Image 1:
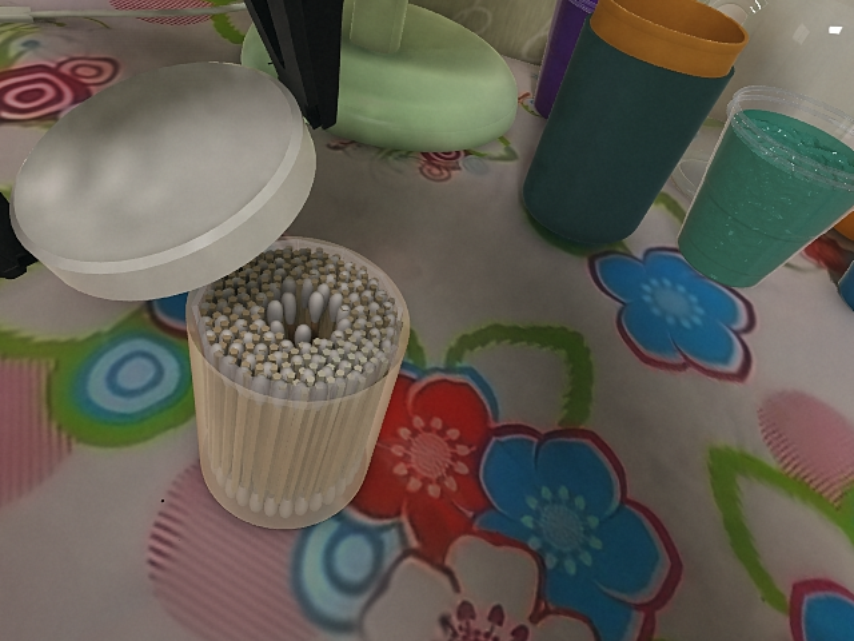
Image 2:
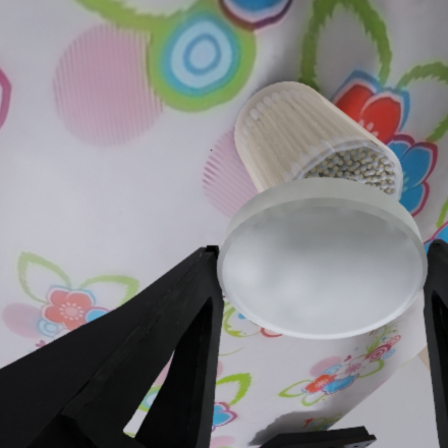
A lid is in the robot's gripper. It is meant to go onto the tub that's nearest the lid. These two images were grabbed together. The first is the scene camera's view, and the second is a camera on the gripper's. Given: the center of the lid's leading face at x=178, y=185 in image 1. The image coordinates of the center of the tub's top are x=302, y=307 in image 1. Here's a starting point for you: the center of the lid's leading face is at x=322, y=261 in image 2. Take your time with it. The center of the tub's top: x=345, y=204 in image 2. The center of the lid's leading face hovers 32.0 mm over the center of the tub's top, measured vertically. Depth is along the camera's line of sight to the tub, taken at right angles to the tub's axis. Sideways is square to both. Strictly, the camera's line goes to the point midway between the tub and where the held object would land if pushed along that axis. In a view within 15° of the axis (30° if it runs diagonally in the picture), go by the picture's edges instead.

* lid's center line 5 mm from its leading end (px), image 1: x=165, y=166
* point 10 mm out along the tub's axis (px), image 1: x=305, y=277
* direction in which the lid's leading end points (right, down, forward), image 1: [0.14, 0.53, 0.84]
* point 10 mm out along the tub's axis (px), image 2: x=358, y=219
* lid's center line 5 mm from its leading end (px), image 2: x=323, y=274
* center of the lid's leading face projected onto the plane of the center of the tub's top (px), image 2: x=283, y=199
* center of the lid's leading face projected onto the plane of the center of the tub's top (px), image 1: x=189, y=299
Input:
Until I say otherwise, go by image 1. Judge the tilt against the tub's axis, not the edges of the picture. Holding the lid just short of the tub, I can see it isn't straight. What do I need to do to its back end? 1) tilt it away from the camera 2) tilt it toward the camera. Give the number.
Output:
1
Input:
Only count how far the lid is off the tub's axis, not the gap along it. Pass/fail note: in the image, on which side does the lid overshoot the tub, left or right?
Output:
Left
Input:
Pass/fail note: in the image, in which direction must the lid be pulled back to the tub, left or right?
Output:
Right
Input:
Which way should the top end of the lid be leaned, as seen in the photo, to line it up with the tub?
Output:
Right
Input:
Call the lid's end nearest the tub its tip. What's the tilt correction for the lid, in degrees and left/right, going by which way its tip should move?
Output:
22° left
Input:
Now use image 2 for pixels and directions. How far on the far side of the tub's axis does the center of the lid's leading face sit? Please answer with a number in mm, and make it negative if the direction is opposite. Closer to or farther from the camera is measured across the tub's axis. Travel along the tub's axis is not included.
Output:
-20.1
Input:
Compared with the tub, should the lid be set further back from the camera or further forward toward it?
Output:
Further back
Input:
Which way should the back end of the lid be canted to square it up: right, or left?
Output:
It should be canted right.
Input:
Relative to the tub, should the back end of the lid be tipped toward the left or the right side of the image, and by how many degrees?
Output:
Toward the right side, 21 degrees
